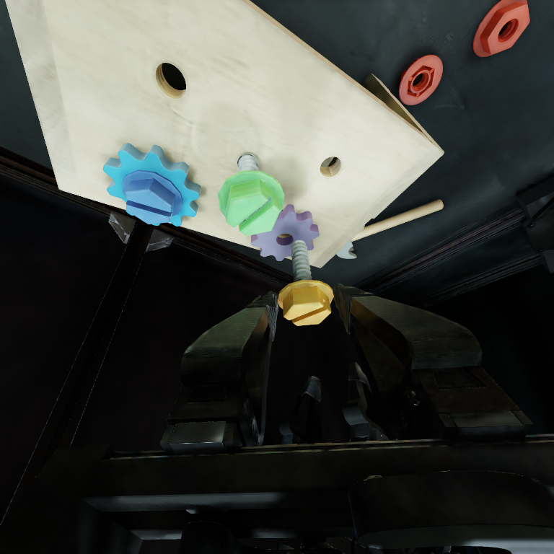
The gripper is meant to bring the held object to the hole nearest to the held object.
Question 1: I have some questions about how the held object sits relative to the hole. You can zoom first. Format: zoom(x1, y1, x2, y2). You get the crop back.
zoom(260, 190, 370, 300)
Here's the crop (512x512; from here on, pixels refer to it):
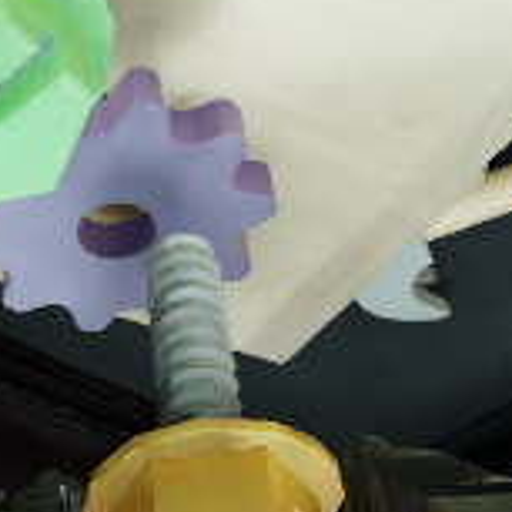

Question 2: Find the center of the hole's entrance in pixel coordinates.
(116,232)

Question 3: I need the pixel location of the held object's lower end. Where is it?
(179,257)

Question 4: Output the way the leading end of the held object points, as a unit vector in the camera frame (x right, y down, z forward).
[-0.02, -0.76, 0.65]

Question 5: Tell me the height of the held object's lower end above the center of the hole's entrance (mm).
10.6

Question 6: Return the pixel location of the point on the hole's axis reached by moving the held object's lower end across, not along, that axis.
(120,279)

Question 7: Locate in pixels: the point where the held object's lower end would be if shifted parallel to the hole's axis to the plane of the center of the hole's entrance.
(172,209)

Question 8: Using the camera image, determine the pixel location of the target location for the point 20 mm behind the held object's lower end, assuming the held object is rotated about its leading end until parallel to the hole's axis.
(192,356)

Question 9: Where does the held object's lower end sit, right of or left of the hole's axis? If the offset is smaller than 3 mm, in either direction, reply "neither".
right

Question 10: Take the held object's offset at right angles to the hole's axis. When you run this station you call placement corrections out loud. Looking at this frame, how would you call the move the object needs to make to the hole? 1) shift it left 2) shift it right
1

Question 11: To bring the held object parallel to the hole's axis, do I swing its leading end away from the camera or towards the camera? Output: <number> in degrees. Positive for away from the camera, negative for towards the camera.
-6

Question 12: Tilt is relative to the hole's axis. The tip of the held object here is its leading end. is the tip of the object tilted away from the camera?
yes

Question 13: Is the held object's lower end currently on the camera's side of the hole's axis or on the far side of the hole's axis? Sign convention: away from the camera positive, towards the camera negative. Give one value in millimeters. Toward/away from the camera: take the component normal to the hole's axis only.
-3.7

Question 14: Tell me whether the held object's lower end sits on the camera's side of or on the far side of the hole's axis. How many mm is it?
3.7 mm to the camera's side
